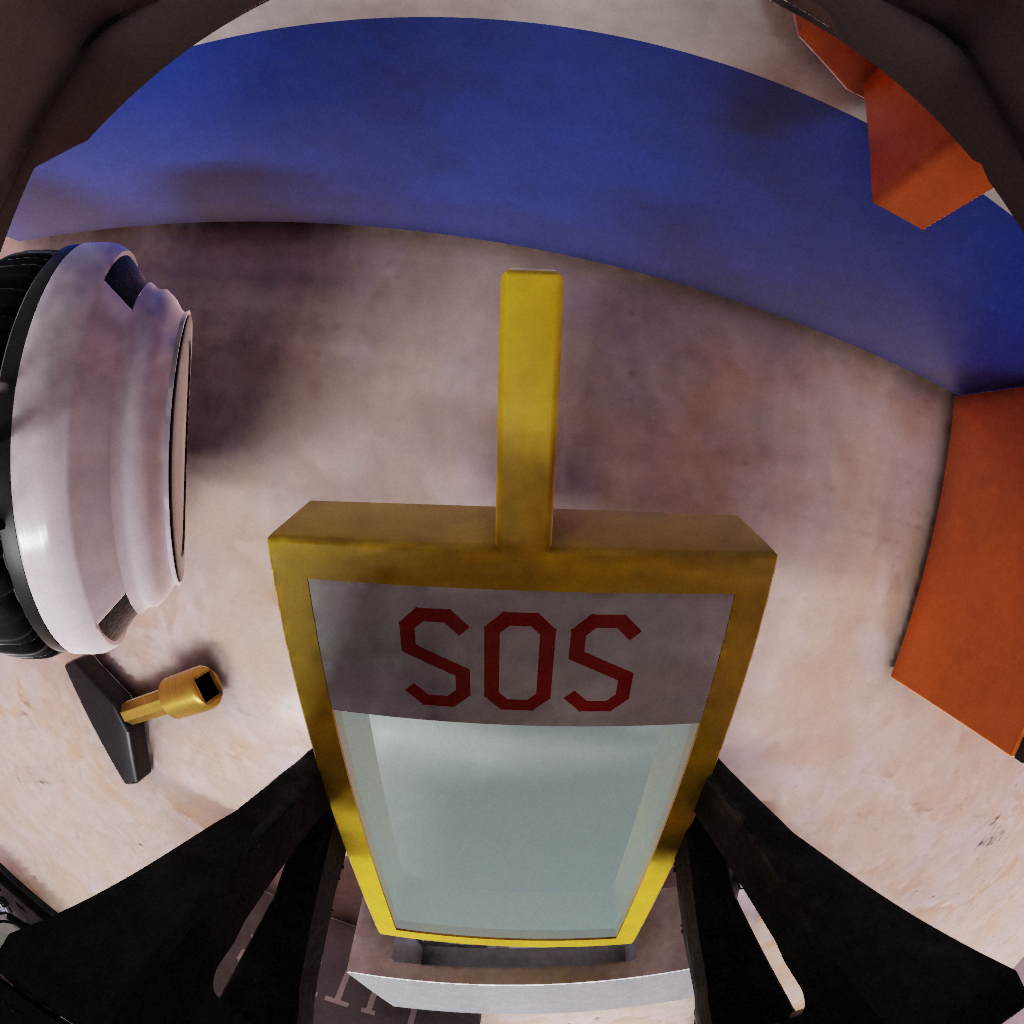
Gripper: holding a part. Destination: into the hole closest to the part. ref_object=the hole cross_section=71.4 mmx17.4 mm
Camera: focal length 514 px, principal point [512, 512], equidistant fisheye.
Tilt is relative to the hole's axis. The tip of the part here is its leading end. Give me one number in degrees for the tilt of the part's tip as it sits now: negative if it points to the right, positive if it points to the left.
+8.2°
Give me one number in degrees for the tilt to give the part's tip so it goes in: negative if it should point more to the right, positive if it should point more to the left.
-8.2°
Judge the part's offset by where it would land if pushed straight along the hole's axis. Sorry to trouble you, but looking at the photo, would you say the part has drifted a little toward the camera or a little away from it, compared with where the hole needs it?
away
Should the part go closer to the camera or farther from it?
Closer
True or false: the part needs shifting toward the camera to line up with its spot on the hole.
True
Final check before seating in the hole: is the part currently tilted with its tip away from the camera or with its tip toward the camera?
It is tilted with its tip 1.7° toward the camera.
